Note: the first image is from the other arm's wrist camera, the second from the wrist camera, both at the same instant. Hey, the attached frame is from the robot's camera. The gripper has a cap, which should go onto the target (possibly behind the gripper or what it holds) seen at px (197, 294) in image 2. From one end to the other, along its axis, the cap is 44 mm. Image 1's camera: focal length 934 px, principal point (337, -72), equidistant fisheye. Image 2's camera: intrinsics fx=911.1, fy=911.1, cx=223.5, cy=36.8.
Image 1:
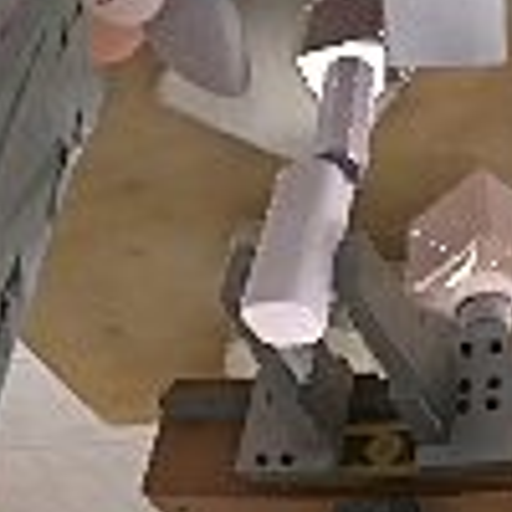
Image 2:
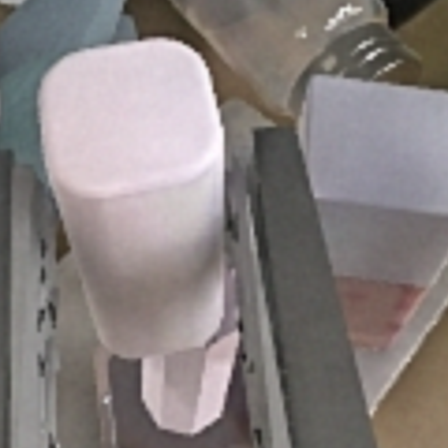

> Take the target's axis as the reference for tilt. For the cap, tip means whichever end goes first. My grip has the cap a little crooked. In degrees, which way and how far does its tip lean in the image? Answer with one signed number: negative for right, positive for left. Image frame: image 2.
-4°

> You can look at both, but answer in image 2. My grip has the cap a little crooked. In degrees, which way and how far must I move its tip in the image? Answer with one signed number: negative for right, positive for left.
4°

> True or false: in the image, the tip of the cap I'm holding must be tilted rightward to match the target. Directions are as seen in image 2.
False

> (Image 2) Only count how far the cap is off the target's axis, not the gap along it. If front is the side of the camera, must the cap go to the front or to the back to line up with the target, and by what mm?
To the back, 1 mm.

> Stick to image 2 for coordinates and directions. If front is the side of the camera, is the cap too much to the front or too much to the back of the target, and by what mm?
Too much to the front, 1 mm.

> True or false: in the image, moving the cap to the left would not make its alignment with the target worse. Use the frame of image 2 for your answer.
False
